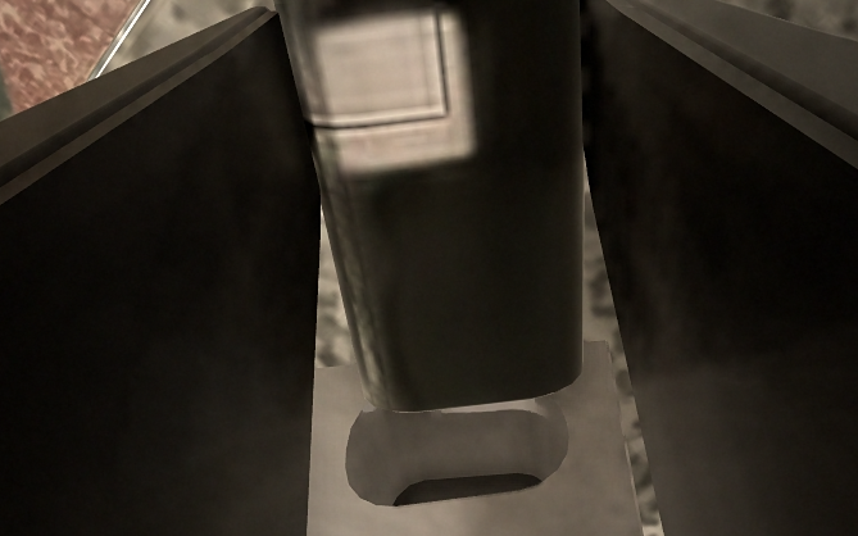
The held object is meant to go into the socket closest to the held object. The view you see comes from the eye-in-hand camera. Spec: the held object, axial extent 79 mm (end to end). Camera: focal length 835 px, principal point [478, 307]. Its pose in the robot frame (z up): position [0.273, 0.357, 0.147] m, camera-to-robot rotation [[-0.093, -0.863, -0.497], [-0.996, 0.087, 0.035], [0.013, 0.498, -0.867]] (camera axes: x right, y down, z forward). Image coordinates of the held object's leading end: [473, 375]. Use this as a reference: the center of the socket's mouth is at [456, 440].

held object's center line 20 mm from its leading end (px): [454, 216]
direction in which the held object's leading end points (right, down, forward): [0.08, 0.81, 0.58]
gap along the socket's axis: 14.0 mm
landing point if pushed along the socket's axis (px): [482, 432]
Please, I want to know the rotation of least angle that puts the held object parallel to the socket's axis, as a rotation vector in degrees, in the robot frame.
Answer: [0, -19, 0]
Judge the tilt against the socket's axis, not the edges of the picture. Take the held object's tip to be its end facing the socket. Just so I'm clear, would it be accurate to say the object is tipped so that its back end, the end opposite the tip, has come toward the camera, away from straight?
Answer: No
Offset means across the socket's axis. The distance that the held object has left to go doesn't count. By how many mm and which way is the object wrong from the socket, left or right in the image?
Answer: 3.3 mm right
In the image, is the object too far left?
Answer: No
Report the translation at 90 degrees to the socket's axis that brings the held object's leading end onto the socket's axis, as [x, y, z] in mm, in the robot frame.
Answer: [-0.3, 3.3, 0.6]
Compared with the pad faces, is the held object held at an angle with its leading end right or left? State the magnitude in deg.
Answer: left, 1°
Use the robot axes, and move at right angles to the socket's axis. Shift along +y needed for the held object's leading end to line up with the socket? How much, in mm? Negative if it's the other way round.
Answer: +3.3
